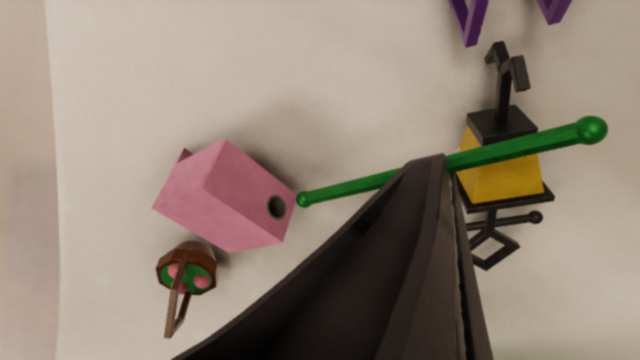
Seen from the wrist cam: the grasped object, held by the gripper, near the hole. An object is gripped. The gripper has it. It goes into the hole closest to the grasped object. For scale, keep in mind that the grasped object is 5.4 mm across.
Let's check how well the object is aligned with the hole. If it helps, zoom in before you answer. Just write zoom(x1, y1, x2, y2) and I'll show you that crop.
zoom(250, 130, 400, 280)
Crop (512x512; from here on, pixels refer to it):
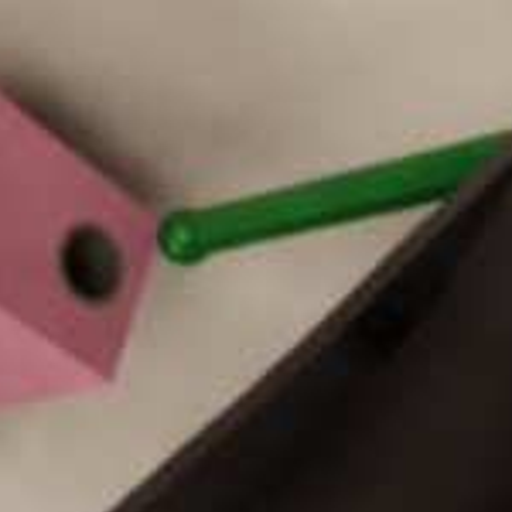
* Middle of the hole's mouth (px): [91, 264]
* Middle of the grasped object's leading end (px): [165, 241]
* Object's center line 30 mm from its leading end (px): [442, 174]
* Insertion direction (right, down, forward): [-0.74, 0.23, 0.63]
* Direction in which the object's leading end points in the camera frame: [-0.75, 0.21, 0.63]
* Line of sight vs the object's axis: 47 degrees
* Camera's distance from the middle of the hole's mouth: 11.3 cm
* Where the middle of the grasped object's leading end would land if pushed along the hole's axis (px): [138, 249]

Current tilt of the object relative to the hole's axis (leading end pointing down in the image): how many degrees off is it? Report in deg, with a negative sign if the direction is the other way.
-2

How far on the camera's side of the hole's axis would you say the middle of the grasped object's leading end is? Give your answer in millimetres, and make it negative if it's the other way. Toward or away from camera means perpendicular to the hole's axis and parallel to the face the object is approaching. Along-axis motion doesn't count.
-6

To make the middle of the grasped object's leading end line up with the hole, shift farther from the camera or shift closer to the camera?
Closer

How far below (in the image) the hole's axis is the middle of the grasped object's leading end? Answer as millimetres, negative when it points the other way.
0
